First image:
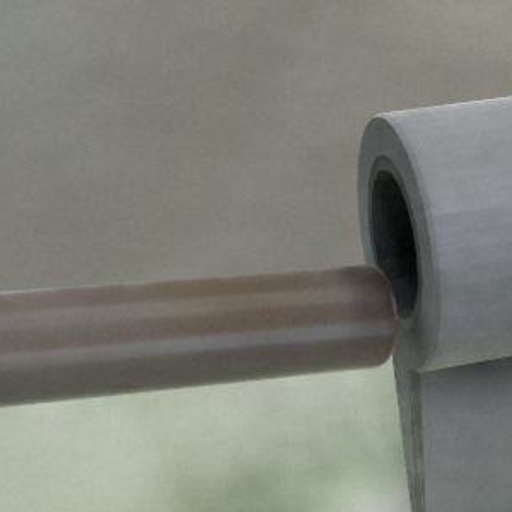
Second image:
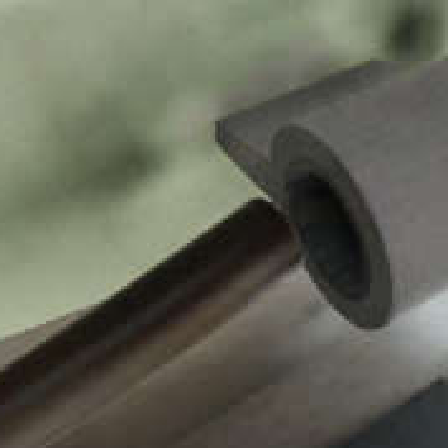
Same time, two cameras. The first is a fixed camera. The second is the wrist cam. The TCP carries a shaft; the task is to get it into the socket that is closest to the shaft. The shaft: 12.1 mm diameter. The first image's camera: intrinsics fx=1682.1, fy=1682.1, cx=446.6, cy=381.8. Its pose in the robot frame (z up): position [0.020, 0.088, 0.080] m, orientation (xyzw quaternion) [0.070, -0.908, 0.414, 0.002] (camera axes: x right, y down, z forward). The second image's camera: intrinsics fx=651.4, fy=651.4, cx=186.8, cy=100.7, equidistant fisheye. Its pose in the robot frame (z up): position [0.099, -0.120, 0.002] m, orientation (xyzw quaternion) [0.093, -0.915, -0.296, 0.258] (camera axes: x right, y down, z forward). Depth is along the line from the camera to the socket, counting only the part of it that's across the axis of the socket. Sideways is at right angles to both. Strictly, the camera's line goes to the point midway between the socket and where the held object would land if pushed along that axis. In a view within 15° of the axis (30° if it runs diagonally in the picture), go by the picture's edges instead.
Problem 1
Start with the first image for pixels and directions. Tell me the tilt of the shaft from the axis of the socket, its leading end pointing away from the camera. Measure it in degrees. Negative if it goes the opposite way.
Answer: 11
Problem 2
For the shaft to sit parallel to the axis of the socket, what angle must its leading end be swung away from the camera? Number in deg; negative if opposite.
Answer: -11
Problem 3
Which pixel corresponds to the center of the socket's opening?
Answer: (393, 244)
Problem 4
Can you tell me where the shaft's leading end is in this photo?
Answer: (378, 315)
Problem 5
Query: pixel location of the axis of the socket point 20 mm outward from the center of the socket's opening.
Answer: (226, 270)
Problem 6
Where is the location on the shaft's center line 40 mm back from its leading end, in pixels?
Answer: (39, 346)
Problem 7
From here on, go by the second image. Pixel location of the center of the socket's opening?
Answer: (325, 230)
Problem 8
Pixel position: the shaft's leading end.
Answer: (280, 228)
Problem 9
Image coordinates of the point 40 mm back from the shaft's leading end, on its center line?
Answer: (43, 394)
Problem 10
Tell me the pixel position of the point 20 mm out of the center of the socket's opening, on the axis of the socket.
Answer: (188, 292)
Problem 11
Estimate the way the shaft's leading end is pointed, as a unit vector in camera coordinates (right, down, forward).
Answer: [0.80, -0.51, 0.30]
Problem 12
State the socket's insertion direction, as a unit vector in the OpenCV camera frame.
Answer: [0.91, -0.34, 0.26]
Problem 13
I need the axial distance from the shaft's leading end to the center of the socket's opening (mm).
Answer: 3 mm
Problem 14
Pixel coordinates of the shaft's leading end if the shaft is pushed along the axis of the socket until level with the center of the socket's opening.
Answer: (299, 219)
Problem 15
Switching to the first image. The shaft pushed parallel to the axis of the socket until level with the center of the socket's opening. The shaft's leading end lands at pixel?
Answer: (404, 311)
